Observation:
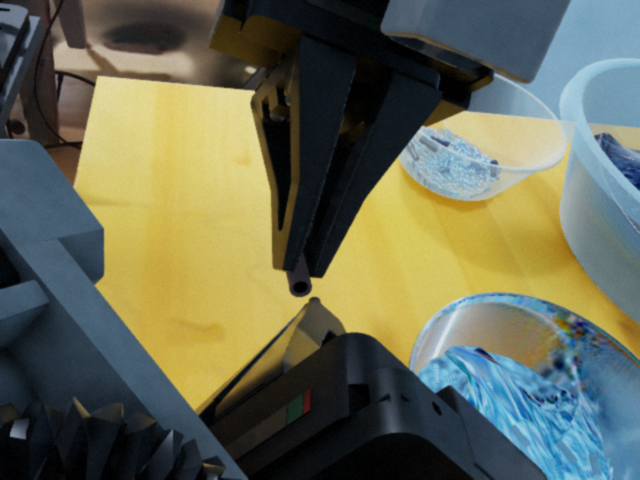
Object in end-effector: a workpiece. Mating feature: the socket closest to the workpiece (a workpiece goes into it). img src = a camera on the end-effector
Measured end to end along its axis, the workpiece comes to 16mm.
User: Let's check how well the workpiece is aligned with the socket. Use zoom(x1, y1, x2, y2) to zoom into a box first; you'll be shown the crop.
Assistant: zoom(270, 250, 370, 350)
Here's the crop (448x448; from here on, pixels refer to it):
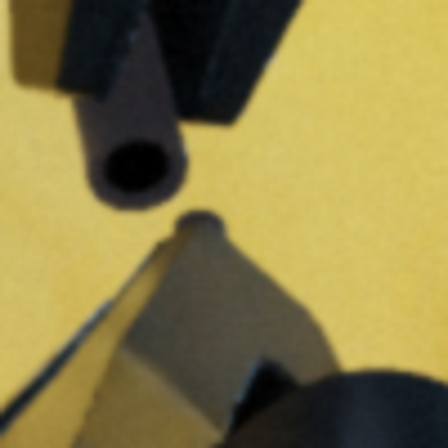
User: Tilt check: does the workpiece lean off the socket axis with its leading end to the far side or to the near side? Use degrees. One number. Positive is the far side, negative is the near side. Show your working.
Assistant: Leading end at [200, 230]
10 mm back along its center line: [193, 308]
If it were straight, that would be at [217, 311]
The difference has a component of 6.2 px to the near side
At about 9.36 px/mm, that's 6.2 / 9.36 = 0.7 mm
Its tail end leans asin(0.7 / 10) = 4° that way, so its leading end points to the far side
Answer: 4
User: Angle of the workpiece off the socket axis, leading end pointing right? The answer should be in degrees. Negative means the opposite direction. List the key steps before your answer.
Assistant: Leading end at [200, 230]
10 mm back along its center line: [193, 308]
If it were straight, that would be at [217, 311]
The difference has a component of 22.7 px left
At about 12.59 px/mm, that's 22.7 / 12.59 = 1.8 mm
Its tail end leans asin(1.8 / 10) = 10° that way, so its leading end points right
Answer: 10
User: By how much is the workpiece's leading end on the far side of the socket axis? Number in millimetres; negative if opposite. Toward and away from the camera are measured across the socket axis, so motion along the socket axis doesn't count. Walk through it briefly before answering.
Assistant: Leading end at [200, 230], socket at [138, 171]
Gap along the axis ≈ 1.8 mm
Pushed straight in, it lands at [197, 216]
Its miss has a component of 56.4 px to the far side
Scale that way ≈ 9.32 px/mm
Offset = 56.4 / 9.32 = 6.1 mm
Answer: 6.1
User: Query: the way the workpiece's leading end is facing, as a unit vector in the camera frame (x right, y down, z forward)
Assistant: [0.04, -0.52, 0.86]
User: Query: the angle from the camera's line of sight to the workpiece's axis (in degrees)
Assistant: 38
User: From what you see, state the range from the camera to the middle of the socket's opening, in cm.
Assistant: 19.4 cm
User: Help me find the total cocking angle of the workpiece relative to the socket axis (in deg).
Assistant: 11
